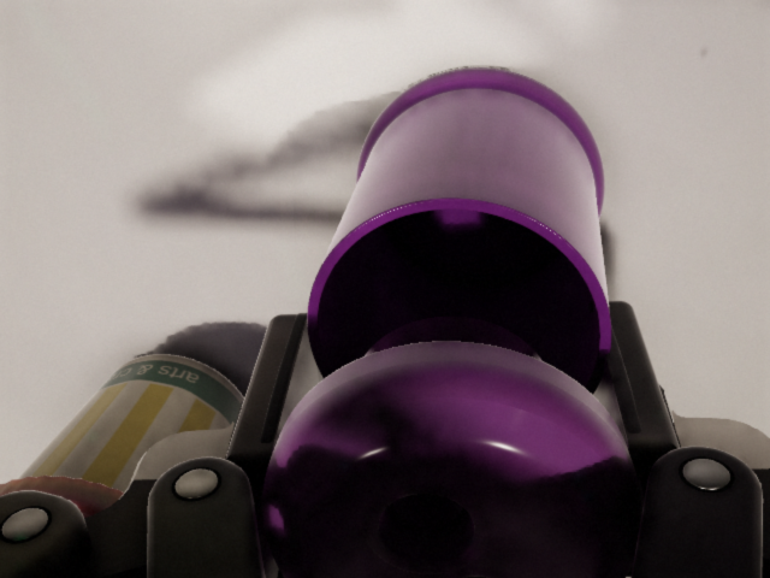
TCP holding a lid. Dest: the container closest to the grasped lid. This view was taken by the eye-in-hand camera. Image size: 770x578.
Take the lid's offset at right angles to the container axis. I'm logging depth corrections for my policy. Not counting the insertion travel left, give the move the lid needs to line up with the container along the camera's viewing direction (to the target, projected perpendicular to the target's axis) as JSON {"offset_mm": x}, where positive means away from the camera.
{"offset_mm": -9.8}

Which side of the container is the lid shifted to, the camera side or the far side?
The far side, 9.8 mm.

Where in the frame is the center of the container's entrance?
(455, 338)

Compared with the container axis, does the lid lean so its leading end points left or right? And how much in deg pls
left, 4°

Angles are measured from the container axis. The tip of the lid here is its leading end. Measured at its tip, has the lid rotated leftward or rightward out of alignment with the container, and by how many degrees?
Leftward, 4°

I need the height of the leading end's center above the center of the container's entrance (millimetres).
1.4 mm

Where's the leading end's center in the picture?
(451, 400)

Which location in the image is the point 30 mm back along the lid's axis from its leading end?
(448, 561)

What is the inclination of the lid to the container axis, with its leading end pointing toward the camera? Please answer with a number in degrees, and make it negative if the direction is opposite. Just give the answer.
1

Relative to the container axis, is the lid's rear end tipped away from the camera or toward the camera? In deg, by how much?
away, 1°

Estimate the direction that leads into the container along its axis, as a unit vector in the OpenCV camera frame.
[0.15, -0.50, 0.85]

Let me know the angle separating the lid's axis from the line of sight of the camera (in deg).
38°

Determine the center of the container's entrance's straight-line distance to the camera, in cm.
12.8 cm

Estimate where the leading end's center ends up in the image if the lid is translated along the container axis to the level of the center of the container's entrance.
(452, 394)

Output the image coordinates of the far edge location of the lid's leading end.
(440, 475)

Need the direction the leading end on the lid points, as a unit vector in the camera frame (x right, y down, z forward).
[0.08, -0.52, 0.85]
